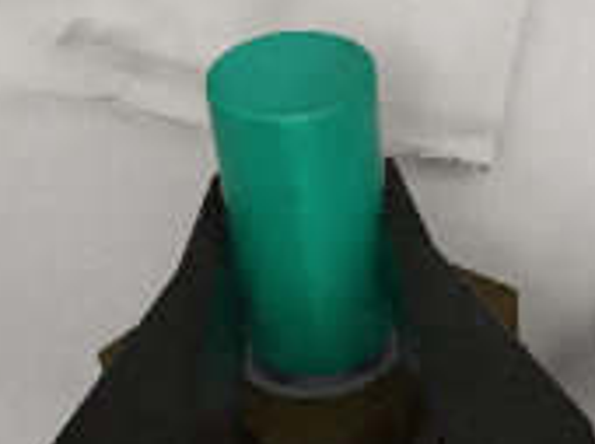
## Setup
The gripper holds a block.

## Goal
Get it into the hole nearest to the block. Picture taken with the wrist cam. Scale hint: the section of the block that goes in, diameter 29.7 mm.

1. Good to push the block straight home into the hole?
Not yet. Tilt the block's tail end 5° further from the camera, pivoting on its leading end. Then guide it straight in.
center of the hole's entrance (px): (322, 337)
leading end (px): (320, 324)
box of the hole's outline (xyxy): [247, 292, 396, 388]
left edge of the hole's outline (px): (246, 350)
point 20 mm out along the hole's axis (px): (310, 257)
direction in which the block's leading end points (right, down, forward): [0.03, 0.83, 0.56]
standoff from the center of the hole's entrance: 3.7 mm
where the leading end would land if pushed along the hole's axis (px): (322, 338)
